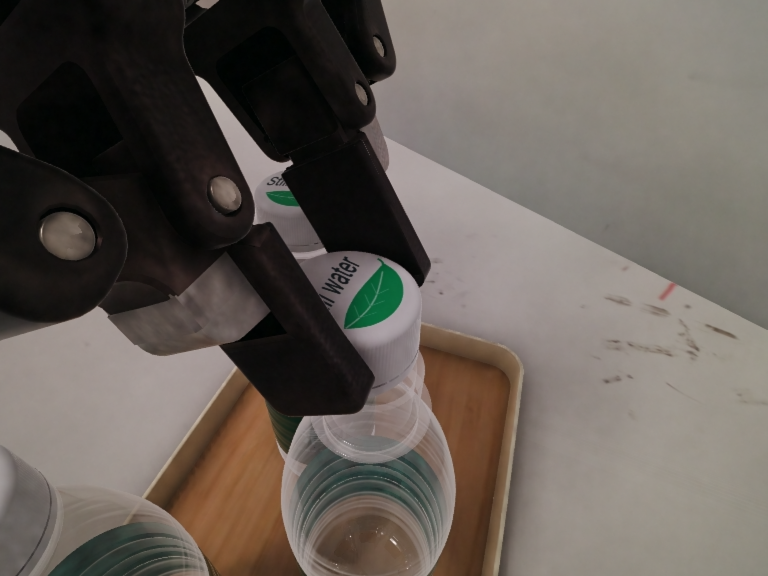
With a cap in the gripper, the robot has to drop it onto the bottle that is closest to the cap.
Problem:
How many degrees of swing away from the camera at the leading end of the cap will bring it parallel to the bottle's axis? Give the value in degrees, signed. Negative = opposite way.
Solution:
3.8
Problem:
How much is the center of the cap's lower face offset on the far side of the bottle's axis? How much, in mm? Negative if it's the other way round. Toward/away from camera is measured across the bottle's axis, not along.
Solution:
3
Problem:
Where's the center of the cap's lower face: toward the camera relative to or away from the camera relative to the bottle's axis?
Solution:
Away
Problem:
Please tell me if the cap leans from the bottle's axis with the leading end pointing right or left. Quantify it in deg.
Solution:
0.7 degrees left
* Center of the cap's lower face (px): (349, 343)
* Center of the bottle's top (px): (372, 365)
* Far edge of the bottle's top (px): (371, 324)
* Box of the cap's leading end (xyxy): [278, 297, 418, 401]
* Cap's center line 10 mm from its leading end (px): (348, 312)
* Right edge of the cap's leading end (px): (418, 343)
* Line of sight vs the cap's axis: 42.8 degrees
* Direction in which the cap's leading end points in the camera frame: [-0.04, 0.76, 0.64]
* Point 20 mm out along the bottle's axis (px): (373, 307)
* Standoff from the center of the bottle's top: 5 mm
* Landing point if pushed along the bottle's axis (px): (349, 356)
